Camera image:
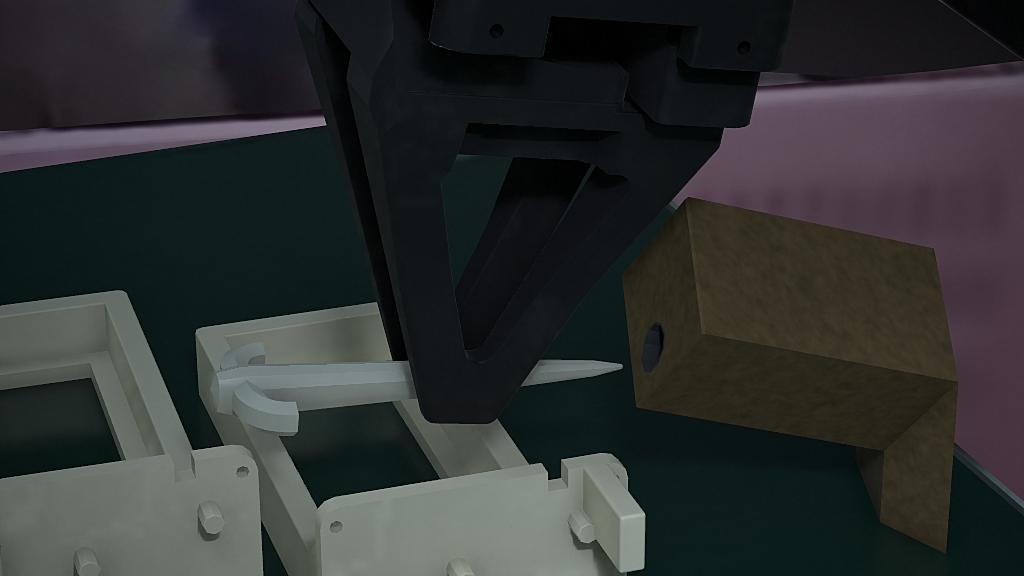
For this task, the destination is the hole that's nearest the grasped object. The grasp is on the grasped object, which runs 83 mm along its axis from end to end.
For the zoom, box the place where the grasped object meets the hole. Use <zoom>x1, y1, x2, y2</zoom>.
<zoom>500, 260, 720, 480</zoom>
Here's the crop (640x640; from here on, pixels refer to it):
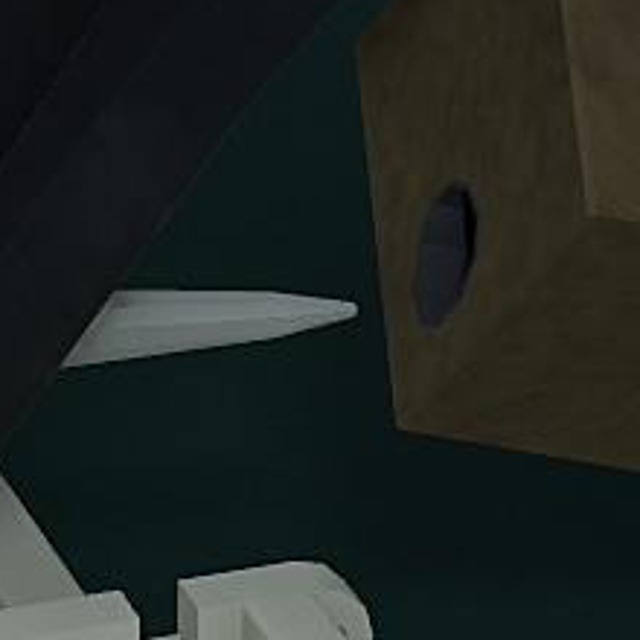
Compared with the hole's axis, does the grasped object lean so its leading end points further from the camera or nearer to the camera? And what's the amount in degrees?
Nearer, 5°
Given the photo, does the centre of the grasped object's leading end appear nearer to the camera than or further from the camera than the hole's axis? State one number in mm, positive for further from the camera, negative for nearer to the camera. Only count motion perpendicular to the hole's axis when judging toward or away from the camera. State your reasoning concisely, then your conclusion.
Leading end at (354, 309), hole at (445, 255)
Gap along the axis ≈ 3.4 mm
Pushed straight in, it lands at (397, 317)
Its miss has a component of 35.3 px further from the camera
Scale that way ≈ 6.24 px/mm
Offset = 35.3 / 6.24 = 5.7 mm
So: 5.7
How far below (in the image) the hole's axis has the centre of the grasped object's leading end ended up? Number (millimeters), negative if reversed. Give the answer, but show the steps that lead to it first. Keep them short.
Leading end at (354, 309), hole at (445, 255)
Gap along the axis ≈ 3.4 mm
Pushed straight in, it lands at (397, 317)
Its miss has a component of 69.8 px toward the bottom of the picture
Scale that way ≈ 14.59 px/mm
Offset = 69.8 / 14.59 = 4.8 mm
So: 4.8
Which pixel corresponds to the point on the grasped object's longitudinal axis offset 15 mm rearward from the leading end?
(146, 322)
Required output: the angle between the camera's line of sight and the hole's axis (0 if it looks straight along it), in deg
65°
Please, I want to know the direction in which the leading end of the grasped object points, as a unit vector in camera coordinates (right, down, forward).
[0.95, -0.05, 0.30]
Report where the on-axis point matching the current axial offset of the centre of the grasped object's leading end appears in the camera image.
(401, 247)
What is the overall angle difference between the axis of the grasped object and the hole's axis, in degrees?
14°
